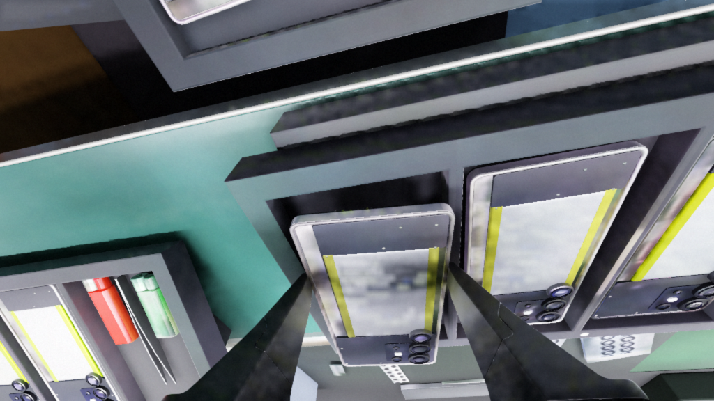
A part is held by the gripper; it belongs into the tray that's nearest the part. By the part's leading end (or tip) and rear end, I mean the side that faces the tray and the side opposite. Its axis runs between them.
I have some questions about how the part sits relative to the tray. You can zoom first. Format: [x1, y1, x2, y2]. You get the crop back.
[220, 91, 530, 401]
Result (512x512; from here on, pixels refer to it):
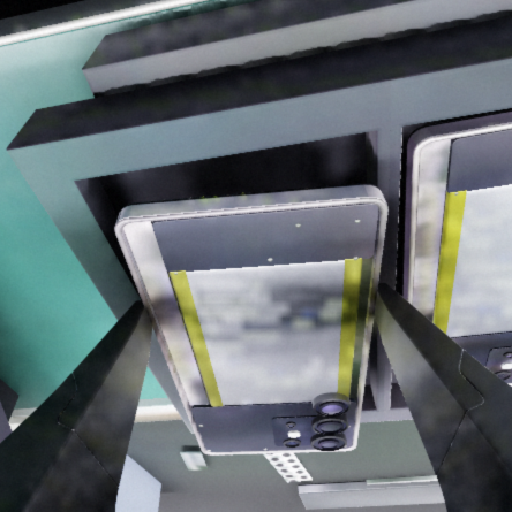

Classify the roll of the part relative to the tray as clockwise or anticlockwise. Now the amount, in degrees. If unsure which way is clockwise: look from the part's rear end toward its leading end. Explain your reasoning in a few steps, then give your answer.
Across its leading end, its midline runs from x=173, y=357 to x=362, y=347
Matched to the tray, that would run from x=175, y=361 to x=362, y=342
So it's rolled about 5° clockwise
Answer: Clockwise, 5°

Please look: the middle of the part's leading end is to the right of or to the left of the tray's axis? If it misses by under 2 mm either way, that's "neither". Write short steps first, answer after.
Leading end at x=266, y=352, tray at x=265, y=326
Gap along the axis ≈ 9.7 mm
Pushed straight in, it lands at x=265, y=331
Its miss has a component of 0.3 px to the left
Scale that way ≈ 2.37 px/mm
Offset = 0.3 / 2.37 = 0.1 mm
Answer: neither

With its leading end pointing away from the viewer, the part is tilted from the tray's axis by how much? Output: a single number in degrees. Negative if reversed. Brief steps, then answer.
If it were straight, the part would be seen about 61° from end-on
It's seen about 59° from end-on
Its rear end leans 61 - 59 = 2° toward the viewer, so its leading end points away from the viewer
Answer: 2

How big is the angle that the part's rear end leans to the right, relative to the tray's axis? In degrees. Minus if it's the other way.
0

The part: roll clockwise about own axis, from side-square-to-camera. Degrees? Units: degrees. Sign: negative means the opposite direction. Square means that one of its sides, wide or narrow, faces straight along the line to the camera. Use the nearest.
-2

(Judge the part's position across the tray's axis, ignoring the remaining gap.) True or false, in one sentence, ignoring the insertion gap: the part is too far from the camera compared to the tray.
True, it is too far from the camera.

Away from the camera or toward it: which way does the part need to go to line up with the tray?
toward
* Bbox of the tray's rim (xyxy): [71, 129, 379, 422]
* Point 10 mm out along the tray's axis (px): x=266, y=348
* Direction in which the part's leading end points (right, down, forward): [0.02, -0.60, 0.80]
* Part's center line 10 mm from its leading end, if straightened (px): x=267, y=376
